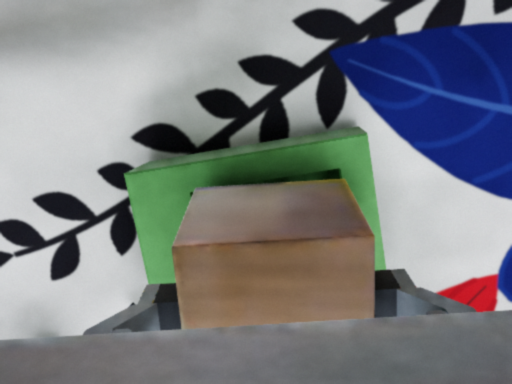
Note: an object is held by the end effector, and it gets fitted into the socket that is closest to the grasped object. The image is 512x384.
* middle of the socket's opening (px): [276, 253]
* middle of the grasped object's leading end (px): [274, 251]
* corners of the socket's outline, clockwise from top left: [189, 192], [340, 168], [362, 313], [217, 331]
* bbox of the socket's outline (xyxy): [189, 168, 362, 331]
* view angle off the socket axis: 18 deg
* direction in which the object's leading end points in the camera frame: [0.01, -0.31, 0.95]
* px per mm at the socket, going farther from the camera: 2.3
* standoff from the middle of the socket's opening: 6.5 mm
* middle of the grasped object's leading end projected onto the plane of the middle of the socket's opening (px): [275, 247]
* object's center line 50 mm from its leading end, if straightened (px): [264, 299]
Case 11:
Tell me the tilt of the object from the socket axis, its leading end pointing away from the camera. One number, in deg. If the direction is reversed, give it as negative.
-6
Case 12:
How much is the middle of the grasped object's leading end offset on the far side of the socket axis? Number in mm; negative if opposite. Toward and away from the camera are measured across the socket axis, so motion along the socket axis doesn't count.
-2.6
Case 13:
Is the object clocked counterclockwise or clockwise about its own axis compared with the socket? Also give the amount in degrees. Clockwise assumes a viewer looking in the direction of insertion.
clockwise, 7 deg
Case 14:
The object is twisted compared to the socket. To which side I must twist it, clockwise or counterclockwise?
Counterclockwise
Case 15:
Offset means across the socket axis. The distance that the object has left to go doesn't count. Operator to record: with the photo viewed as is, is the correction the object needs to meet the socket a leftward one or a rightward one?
Rightward
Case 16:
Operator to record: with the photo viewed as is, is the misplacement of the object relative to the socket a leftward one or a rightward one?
Leftward
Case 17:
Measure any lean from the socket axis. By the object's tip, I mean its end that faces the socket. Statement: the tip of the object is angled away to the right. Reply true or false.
false
